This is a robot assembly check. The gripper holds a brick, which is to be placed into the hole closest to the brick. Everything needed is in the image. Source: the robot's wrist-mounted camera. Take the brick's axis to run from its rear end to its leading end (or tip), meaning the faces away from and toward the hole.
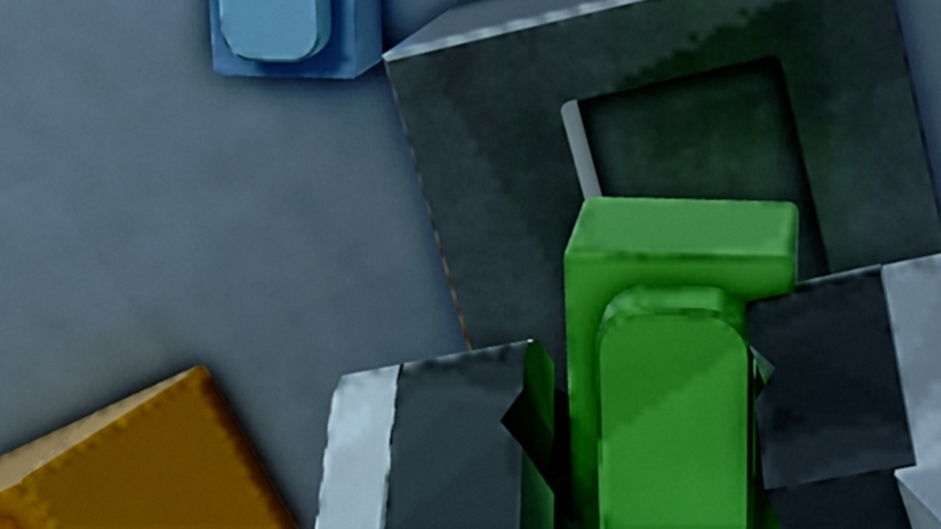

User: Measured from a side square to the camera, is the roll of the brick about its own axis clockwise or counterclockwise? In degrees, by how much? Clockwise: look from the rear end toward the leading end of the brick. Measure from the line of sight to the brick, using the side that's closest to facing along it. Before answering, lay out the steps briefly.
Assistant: Across its leading end, its midline runs from (588, 385) to (795, 393)
Square to the camera, that would run from (589, 370) to (793, 407)
So it's rolled about 9° counterclockwise
Final answer: counterclockwise, 9 degrees
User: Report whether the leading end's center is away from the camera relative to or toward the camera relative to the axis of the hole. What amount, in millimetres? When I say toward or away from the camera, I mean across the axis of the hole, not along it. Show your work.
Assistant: Leading end at (691, 389), hole at (714, 263)
Gap along the axis ≈ 25.7 mm
Pushed straight in, it lands at (710, 282)
Its miss has a component of 19.1 px away from the camera
Scale that way ≈ 10.15 px/mm
Offset = 19.1 / 10.15 = 1.9 mm
Final answer: away, 1.9 mm
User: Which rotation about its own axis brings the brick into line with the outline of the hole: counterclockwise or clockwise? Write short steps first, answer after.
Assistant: Across its leading end, its midline runs from (588, 385) to (795, 393)
Matched to the hole, that would run from (592, 407) to (792, 370)
So it's rolled about 14° clockwise
Final answer: counterclockwise
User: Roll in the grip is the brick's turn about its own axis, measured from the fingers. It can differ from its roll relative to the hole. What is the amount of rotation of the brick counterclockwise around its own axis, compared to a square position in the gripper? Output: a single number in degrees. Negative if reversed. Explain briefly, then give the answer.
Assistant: Across its leading end, its midline runs from (588, 385) to (795, 393)
Square in the fingers, that would run from (592, 407) to (792, 369)
So it's rolled about 14° clockwise
Final answer: -14
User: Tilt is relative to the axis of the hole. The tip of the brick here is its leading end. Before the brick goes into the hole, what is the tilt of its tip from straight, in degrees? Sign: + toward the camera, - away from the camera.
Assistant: +5°
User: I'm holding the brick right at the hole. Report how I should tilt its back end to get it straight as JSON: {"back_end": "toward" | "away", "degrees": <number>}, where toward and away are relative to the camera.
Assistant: {"back_end": "toward", "degrees": 5}
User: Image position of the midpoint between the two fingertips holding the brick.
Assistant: (664, 346)
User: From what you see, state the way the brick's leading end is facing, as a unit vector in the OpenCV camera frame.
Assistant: [0.11, -0.33, 0.94]
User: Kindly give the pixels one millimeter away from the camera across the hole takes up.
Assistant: 10.2
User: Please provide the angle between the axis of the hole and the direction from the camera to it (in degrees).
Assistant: 18 degrees
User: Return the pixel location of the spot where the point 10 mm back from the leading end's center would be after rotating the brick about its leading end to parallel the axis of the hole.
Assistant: (681, 443)
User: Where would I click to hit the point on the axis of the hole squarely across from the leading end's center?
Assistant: (696, 367)
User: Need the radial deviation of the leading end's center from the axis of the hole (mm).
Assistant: 1.9 mm
